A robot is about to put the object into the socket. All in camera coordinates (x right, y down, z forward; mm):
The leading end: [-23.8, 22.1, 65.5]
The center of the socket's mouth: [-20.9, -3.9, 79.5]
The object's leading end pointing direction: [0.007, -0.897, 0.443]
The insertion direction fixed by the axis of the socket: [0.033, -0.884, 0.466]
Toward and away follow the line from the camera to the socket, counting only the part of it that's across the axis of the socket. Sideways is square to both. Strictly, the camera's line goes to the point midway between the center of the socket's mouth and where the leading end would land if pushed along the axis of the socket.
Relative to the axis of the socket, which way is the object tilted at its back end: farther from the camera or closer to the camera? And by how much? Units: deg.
Farther, 1°
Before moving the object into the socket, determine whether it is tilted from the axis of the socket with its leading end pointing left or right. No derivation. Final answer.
Left
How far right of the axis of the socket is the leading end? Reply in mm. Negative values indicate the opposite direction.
-2
